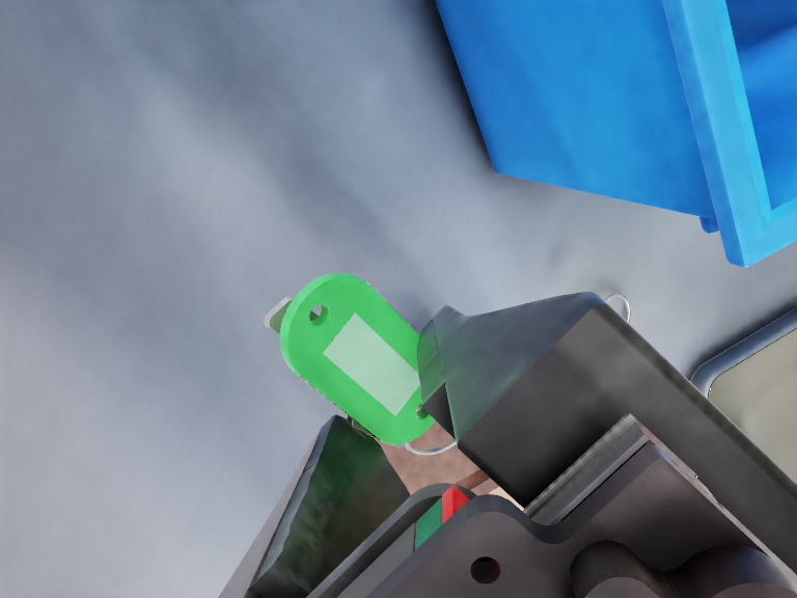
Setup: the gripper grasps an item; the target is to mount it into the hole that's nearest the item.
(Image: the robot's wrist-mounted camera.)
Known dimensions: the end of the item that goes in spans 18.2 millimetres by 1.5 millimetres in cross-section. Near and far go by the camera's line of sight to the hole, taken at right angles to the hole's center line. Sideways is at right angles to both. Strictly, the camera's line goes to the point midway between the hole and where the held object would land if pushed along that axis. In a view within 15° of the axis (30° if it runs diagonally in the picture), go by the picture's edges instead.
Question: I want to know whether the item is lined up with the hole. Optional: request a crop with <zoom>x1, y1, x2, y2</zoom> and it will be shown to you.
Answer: <zoom>260, 250, 590, 580</zoom>
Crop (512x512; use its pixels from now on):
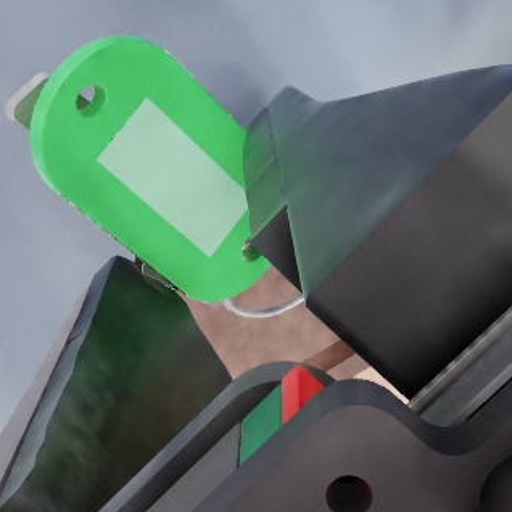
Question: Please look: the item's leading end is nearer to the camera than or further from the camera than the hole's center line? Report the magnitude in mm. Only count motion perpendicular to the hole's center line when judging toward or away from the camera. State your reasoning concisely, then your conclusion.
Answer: Leading end at [307, 296], hole at [300, 374]
Gap along the axis ≈ 14.3 mm
Pushed straight in, it lands at [349, 335]
Its miss has a component of 13.0 px nearer to the camera
Scale that way ≈ 5.21 px/mm
Offset = 13.0 / 5.21 = 2.5 mm
Answer: nearer, 2.5 mm
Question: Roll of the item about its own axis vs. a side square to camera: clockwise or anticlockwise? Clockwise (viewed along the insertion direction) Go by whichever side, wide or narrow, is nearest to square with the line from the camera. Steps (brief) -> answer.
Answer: Across its leading end, its midline runs from [282, 317] to [332, 276]
Square to the camera, that would run from [286, 321] to [327, 271]
So it's rolled about 14° clockwise
Answer: clockwise
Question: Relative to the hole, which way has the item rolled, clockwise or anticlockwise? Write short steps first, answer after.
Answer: Across its leading end, its midline runs from [282, 317] to [332, 276]
Matched to the hole, that would run from [280, 312] to [334, 280]
So it's rolled about 10° anticlockwise
Answer: anticlockwise
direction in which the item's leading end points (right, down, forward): [0.54, 0.54, 0.65]
